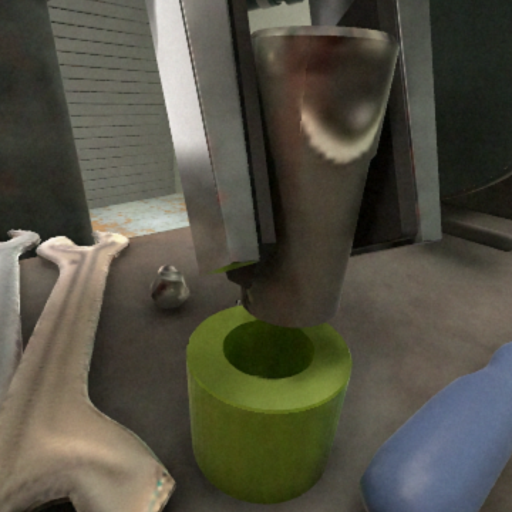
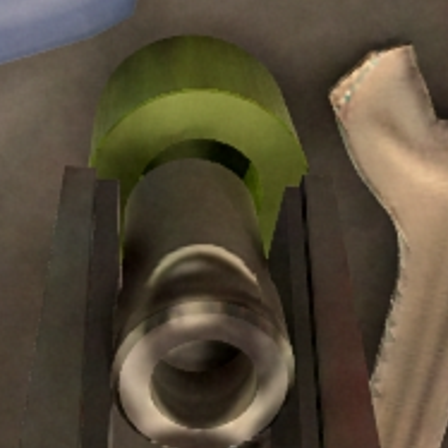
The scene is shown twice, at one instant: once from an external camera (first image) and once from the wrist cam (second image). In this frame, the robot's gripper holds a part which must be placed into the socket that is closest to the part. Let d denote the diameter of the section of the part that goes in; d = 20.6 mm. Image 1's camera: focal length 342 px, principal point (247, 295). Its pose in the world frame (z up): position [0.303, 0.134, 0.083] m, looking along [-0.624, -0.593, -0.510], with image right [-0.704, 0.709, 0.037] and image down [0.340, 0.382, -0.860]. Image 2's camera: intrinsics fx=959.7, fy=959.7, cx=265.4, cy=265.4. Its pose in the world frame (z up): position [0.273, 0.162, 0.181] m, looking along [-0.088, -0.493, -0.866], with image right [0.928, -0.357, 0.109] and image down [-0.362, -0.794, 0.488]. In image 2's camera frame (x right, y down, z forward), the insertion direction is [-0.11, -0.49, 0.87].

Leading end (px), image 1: (289, 298)
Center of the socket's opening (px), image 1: (268, 346)
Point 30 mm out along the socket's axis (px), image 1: (279, 223)
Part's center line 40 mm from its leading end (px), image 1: (316, 69)
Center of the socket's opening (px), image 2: (199, 197)
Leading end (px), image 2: (190, 219)
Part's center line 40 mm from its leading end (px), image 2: (205, 363)
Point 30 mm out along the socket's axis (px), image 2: (210, 286)
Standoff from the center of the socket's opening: 14.5 mm
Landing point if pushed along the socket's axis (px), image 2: (187, 180)
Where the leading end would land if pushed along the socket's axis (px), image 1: (282, 352)
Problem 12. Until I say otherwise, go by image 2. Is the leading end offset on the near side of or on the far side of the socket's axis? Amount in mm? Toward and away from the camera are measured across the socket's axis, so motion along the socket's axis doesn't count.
Near side, 3.3 mm
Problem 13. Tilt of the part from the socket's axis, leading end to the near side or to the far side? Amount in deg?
Far side, 1 deg
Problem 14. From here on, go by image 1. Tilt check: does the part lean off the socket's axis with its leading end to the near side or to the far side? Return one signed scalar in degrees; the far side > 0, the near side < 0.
1
